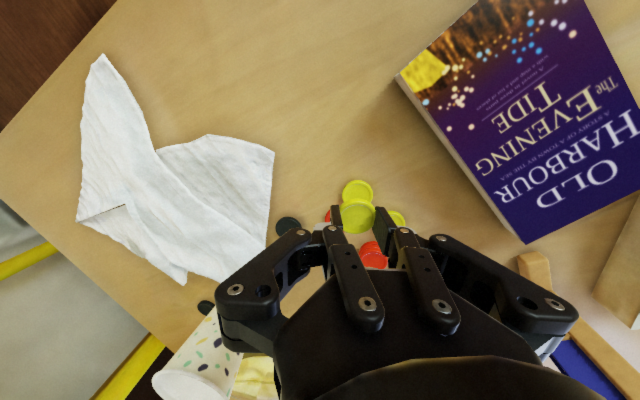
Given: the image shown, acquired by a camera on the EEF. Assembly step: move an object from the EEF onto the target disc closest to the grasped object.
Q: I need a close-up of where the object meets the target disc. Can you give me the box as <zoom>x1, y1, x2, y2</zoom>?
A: <zoom>320, 160, 420, 260</zoom>
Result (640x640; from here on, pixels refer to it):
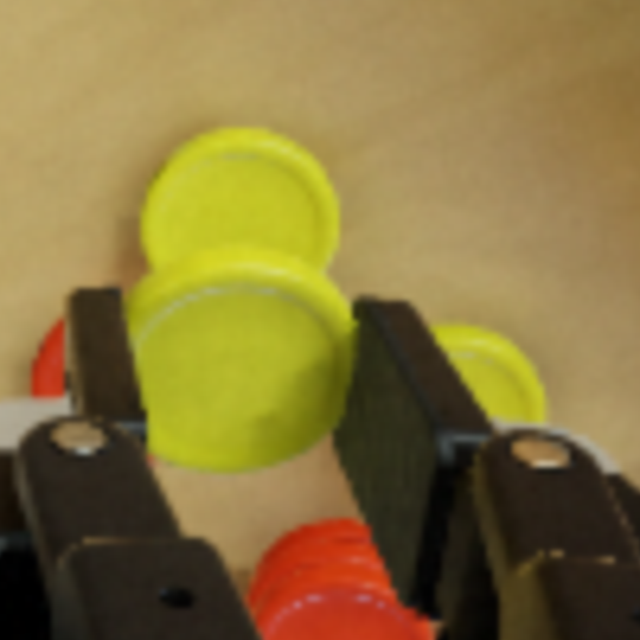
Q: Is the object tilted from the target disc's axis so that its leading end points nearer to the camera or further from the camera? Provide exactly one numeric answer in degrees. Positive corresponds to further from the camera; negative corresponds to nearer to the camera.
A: -6.2
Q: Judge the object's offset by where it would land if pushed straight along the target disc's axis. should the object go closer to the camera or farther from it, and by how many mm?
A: farther from the camera, 5.8 mm
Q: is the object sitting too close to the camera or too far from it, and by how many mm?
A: too close to the camera, 5.8 mm
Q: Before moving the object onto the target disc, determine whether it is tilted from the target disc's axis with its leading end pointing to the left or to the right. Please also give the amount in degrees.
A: 6.5° left
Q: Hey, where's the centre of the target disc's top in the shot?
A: (238, 231)
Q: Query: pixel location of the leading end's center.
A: (227, 351)
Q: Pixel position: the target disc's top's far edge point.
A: (240, 319)
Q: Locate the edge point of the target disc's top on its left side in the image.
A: (139, 233)
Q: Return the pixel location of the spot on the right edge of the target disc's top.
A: (340, 228)
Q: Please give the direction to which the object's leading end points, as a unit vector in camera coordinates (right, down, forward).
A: [0.02, -0.51, 0.86]
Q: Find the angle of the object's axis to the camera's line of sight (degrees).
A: 35.3
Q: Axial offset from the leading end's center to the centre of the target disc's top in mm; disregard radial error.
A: Can't tell exactly from this far: roughly 38 to 62 mm. A closer look would help.
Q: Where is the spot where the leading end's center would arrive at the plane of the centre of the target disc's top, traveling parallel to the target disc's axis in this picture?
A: (226, 197)
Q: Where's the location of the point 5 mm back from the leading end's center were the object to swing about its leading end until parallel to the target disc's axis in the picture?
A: (228, 371)
